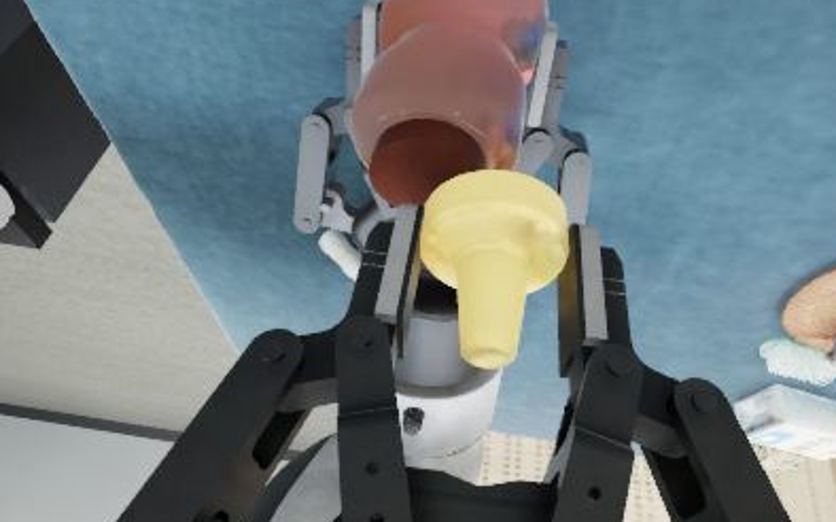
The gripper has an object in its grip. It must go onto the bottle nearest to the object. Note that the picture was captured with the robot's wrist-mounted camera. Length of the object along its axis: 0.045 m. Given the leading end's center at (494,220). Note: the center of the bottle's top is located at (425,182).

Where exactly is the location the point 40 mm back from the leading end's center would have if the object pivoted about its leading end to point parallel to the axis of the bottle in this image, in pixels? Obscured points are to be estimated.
(478,343)
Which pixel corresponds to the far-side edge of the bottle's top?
(422,218)
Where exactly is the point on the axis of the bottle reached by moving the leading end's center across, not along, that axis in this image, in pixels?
(417,218)
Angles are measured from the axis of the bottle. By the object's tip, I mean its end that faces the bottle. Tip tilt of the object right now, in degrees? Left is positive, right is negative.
+2.9°
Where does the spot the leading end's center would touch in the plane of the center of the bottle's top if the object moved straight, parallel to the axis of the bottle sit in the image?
(499,183)
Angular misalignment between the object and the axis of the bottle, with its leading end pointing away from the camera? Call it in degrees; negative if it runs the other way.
1.4
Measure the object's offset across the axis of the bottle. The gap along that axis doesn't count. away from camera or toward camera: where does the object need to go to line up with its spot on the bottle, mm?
away from camera, 5.8 mm
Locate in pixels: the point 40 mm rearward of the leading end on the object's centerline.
(487,342)
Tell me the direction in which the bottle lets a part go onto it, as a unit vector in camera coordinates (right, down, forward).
[0.14, -0.81, 0.56]
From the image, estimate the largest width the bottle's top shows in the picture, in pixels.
116 px
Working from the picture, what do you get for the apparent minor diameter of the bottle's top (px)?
77 px
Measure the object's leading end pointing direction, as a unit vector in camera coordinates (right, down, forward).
[0.08, -0.81, 0.58]
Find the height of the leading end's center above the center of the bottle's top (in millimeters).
14.6 mm
